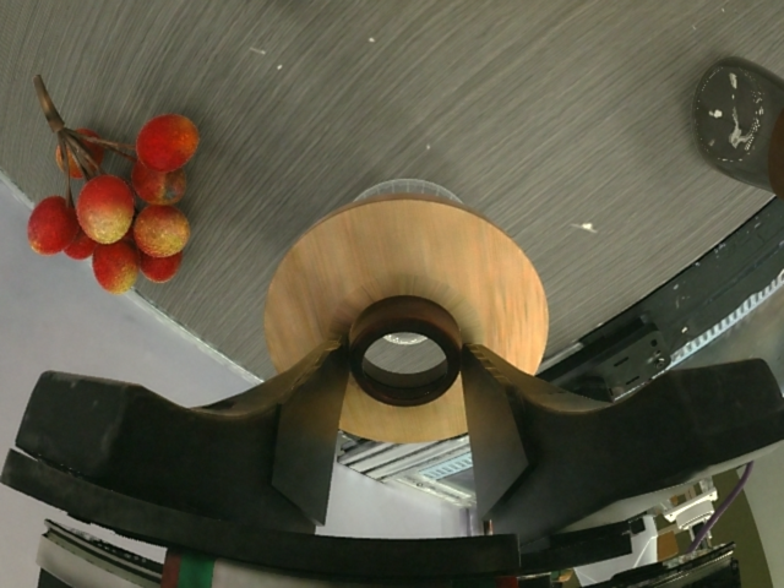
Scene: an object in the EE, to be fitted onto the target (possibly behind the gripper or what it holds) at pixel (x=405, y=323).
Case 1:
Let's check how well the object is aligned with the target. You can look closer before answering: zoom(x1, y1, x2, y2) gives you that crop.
zoom(150, 20, 590, 460)
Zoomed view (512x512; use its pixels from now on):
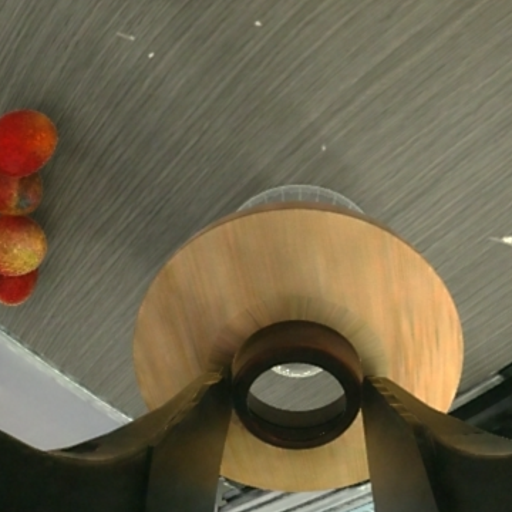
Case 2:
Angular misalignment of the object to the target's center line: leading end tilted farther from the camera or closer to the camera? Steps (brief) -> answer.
If it were straight, the object would be seen about 44° from end-on
It's seen about 32° from end-on
Its back end leans 44 - 32 = 12° closer to the camera, so its leading end points farther from the camera
=> Farther
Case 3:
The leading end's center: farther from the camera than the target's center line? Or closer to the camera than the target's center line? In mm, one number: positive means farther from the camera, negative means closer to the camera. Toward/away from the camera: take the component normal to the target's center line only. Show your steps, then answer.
Leading end at (297, 361), target at (297, 352)
Gap along the axis ≈ 25.3 mm
Pushed straight on, it lands at (298, 319)
Its miss has a component of 32.8 px closer to the camera
Scale that way ≈ 1.74 px/mm
Offset = 32.8 / 1.74 = 18.9 mm
=> -18.9
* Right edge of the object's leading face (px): (450, 363)
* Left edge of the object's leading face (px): (144, 355)
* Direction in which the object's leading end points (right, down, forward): [0.05, -0.44, 0.90]
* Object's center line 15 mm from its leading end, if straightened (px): (296, 390)
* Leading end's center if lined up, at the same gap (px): (295, 394)
